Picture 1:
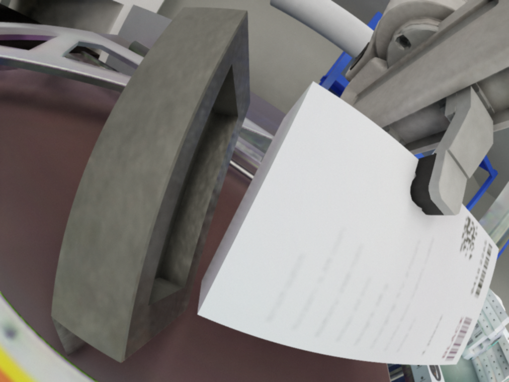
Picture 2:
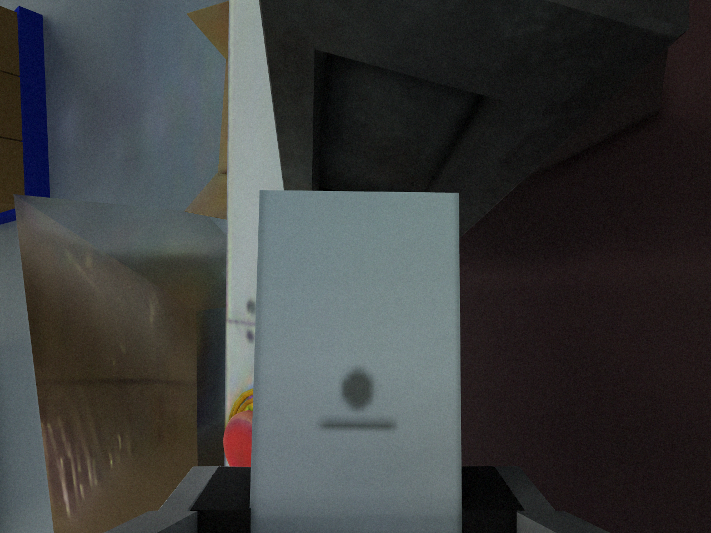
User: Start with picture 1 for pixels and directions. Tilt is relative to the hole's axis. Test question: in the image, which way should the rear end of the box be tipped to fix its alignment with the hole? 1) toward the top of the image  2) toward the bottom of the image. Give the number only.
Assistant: 1
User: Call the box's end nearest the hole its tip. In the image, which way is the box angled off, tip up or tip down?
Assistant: Tip up
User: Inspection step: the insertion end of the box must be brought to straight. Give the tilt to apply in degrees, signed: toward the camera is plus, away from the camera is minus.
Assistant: -11°
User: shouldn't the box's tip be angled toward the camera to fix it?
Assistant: no
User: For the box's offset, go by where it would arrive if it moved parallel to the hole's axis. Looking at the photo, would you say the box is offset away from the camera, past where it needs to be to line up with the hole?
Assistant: No
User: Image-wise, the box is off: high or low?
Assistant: High
